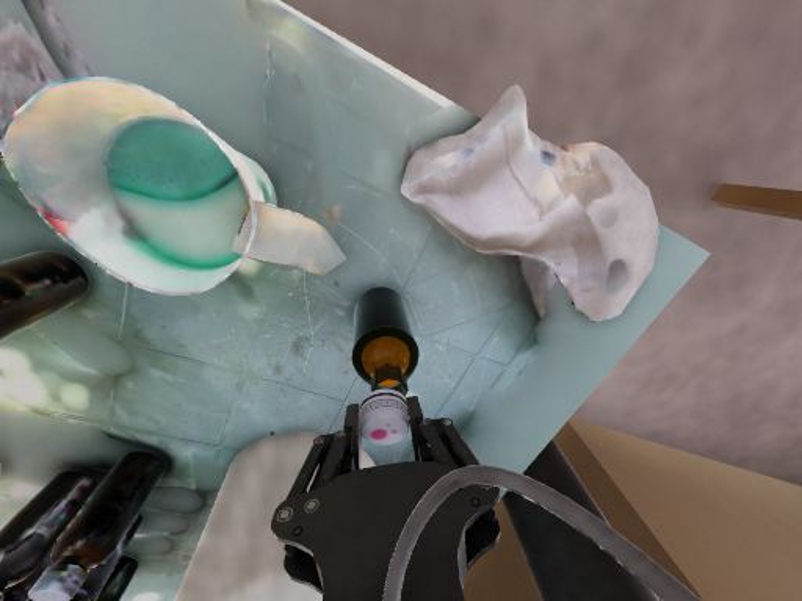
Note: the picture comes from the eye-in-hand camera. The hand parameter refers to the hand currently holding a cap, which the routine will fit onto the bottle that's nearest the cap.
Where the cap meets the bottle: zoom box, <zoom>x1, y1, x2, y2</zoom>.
<zoom>280, 290, 440, 450</zoom>
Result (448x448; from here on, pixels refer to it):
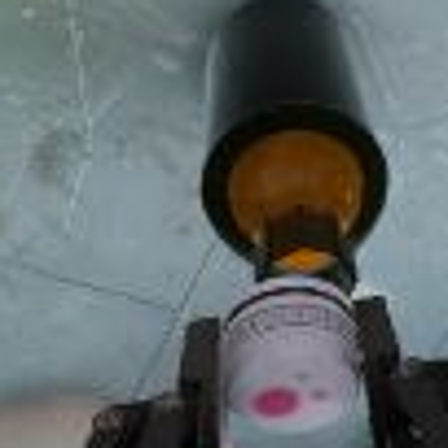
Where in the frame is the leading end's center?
[288, 321]
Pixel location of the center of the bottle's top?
[306, 284]
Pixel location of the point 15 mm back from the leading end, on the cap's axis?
[292, 379]
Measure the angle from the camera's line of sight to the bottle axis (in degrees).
42°
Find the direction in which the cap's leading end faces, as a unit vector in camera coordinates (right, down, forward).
[-0.11, -0.54, 0.84]
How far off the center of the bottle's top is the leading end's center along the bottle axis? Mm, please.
7 mm
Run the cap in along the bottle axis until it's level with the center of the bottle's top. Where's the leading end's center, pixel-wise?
[286, 299]
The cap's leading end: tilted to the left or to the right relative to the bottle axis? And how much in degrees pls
right, 1°
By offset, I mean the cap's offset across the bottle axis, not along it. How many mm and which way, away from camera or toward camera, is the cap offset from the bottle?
4 mm away from the camera.
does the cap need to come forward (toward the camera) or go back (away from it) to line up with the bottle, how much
forward, 4 mm
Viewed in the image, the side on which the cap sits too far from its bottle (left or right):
Left
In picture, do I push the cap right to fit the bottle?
Yes
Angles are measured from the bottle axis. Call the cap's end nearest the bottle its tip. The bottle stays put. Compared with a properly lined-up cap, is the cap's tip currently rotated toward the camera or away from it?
The tip is rotated 7° toward the camera.
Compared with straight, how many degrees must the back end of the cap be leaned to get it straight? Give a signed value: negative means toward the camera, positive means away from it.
-7°
